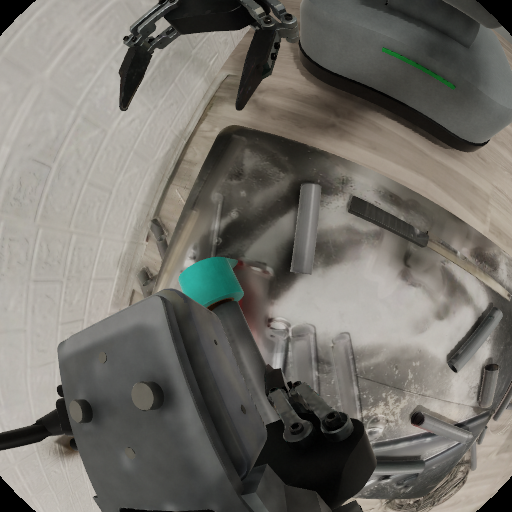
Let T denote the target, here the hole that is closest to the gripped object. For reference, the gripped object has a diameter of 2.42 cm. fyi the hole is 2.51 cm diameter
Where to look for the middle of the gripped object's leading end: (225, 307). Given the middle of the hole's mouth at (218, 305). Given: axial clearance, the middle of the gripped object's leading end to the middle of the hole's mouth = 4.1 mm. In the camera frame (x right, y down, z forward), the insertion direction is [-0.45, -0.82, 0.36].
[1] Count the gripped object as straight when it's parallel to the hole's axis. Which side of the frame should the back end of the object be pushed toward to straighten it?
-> Right
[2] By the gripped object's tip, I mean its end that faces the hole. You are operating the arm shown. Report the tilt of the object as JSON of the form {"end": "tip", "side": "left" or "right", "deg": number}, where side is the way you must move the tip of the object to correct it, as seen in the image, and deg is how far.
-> {"end": "tip", "side": "left", "deg": 3}
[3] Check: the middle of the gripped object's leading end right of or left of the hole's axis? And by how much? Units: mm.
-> 4 mm right
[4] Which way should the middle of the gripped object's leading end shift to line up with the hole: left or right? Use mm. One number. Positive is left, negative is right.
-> 4
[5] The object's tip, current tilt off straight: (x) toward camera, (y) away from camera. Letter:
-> y
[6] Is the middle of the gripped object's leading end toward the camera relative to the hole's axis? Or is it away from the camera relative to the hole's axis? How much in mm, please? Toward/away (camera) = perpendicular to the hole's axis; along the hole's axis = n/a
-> Unclear from this view: probably between 13 mm toward and 2 mm away. I'd look again from closer, or from another side.
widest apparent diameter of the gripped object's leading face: 28 px
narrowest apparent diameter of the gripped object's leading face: 9 px
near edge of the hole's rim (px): (216, 302)
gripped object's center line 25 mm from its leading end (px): (236, 334)
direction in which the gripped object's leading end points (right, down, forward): [-0.40, -0.79, 0.47]
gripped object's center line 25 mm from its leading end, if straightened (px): (237, 334)
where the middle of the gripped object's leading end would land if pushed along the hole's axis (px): (223, 303)
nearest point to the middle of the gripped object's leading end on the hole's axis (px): (220, 310)
